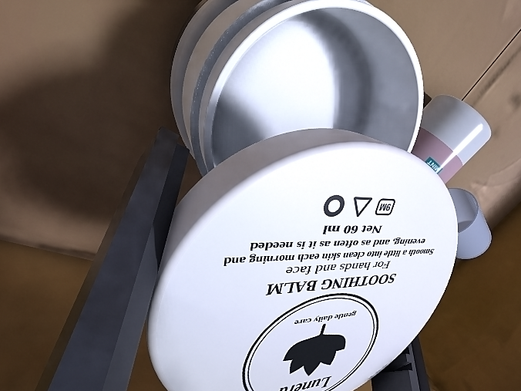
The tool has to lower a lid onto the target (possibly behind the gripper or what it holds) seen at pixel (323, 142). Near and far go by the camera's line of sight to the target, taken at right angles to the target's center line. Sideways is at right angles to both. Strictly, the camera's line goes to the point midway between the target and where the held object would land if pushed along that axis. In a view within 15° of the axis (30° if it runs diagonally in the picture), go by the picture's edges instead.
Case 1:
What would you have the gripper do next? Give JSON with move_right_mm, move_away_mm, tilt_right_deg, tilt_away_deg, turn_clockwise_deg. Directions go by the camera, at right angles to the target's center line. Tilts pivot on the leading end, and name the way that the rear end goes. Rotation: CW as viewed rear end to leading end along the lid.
{"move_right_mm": 25.3, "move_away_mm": -9.2, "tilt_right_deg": -6, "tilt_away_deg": 5, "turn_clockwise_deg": 0}
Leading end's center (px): [304, 276]
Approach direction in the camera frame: [-0.34, -0.55, 0.76]
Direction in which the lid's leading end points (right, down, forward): [-0.37, -0.44, 0.82]
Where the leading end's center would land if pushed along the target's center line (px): [271, 218]
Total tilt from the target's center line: 8°
